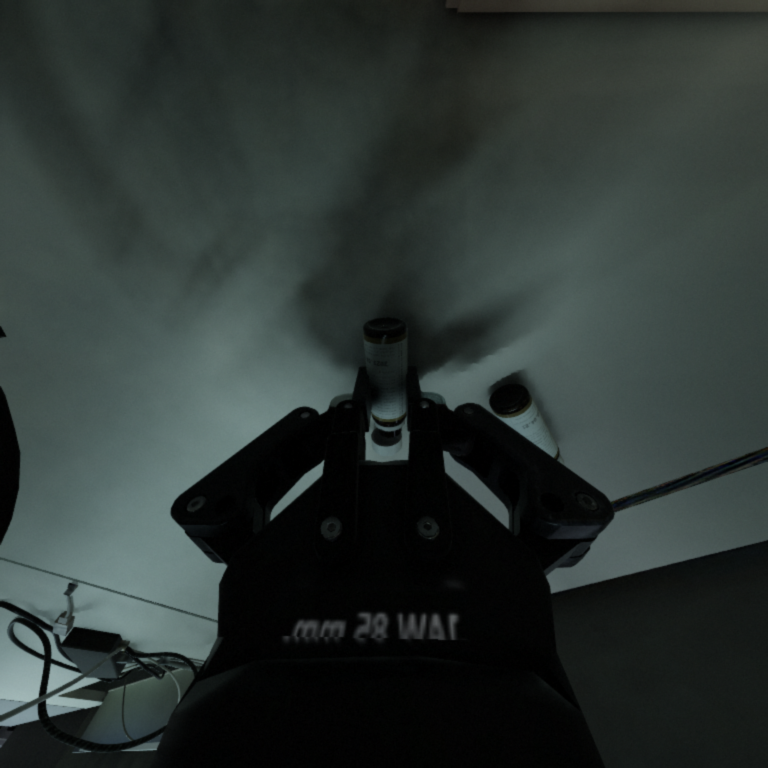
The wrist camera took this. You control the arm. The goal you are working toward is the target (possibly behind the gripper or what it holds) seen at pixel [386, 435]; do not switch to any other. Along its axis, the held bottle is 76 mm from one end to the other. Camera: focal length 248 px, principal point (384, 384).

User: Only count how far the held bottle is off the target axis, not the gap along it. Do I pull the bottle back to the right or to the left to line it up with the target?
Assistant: left

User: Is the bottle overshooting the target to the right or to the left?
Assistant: right

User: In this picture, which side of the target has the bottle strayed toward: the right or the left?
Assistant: It has strayed toward the right.

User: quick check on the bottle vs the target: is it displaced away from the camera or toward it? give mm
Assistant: away from the camera, 2 mm
